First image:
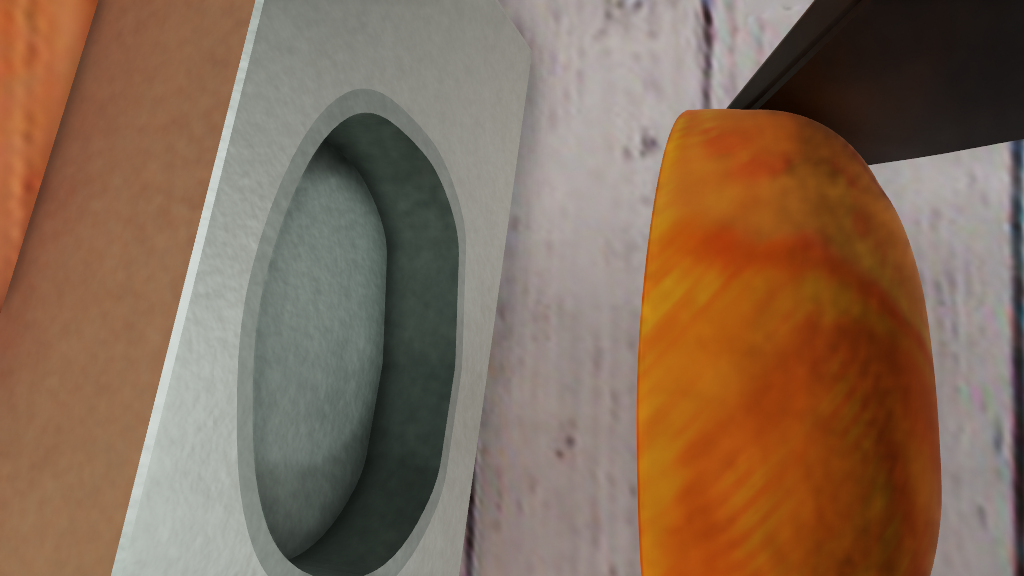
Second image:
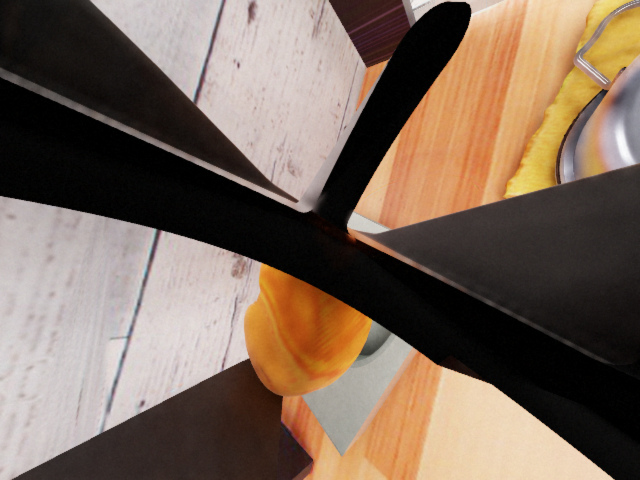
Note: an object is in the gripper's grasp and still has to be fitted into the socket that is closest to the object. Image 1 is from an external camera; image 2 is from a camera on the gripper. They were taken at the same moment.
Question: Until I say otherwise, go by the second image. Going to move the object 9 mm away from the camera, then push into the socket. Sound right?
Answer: Yes. It's already straight, so go ahead.
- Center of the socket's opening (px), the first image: [374, 342]
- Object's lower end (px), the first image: [691, 391]
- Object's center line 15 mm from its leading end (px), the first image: [829, 394]
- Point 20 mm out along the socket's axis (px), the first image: [495, 346]
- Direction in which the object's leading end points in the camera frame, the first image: [-0.91, 0.03, 0.42]
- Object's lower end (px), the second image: [316, 305]
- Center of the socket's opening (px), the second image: [355, 302]
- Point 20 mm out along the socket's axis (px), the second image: [337, 304]
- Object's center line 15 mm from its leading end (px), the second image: [290, 309]
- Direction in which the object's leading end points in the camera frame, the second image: [0.61, 0.16, 0.77]
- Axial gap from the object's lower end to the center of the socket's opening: 49 mm
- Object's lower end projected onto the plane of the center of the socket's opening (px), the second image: [369, 301]
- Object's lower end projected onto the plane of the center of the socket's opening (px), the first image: [340, 373]
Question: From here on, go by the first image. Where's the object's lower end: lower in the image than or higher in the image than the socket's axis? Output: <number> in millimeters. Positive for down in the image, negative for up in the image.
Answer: 5
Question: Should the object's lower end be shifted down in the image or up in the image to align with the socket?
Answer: Up
